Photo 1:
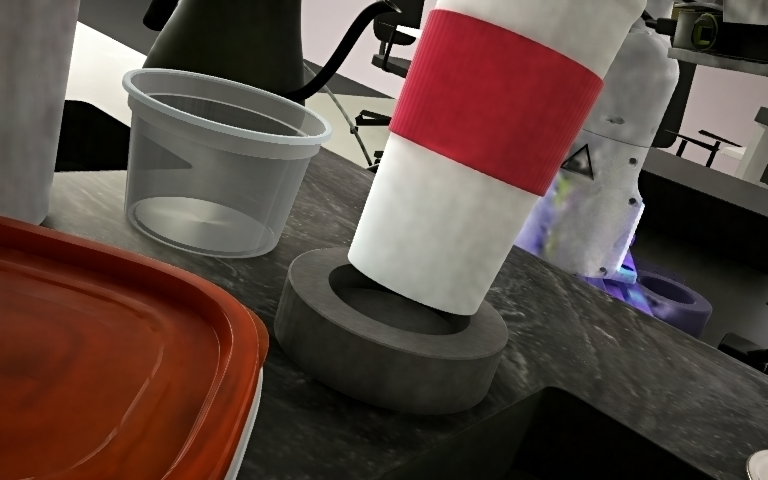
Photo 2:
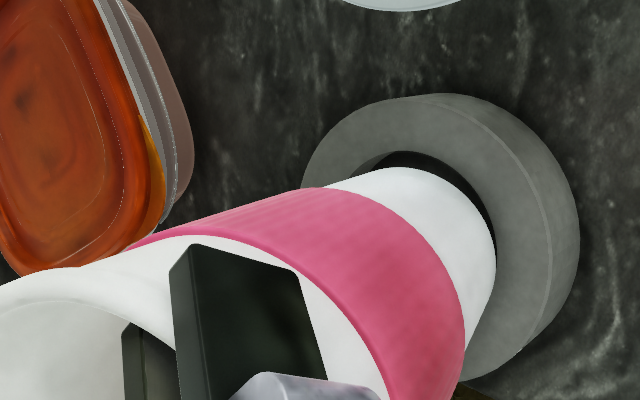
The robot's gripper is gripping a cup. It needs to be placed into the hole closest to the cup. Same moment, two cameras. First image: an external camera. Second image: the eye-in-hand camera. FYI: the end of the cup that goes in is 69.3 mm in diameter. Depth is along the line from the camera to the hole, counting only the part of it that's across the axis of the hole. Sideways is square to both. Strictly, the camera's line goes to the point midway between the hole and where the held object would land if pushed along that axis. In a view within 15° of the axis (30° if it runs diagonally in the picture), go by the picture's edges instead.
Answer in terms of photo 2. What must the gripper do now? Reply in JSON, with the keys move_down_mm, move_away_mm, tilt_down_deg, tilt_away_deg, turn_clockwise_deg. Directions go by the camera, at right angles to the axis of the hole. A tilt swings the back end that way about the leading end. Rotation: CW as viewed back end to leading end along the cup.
{"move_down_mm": -3.5, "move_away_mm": 1.4, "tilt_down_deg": -7, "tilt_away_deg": 9, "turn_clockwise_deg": 0}
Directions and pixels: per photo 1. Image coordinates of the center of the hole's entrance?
(399, 296)
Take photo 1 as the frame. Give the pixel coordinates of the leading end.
(411, 283)
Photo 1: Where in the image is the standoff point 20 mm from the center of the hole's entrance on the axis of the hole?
(412, 259)
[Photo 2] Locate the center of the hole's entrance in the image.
(408, 244)
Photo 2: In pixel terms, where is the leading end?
(404, 256)
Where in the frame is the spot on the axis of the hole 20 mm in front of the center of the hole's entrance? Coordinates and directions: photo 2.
(379, 257)
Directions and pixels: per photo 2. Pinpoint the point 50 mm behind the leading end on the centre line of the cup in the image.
(350, 303)
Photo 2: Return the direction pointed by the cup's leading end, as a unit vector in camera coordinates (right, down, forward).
[0.44, -0.22, 0.87]
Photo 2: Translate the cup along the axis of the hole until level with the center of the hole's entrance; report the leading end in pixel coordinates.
(415, 251)
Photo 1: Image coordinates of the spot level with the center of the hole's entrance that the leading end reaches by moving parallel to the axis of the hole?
(406, 297)
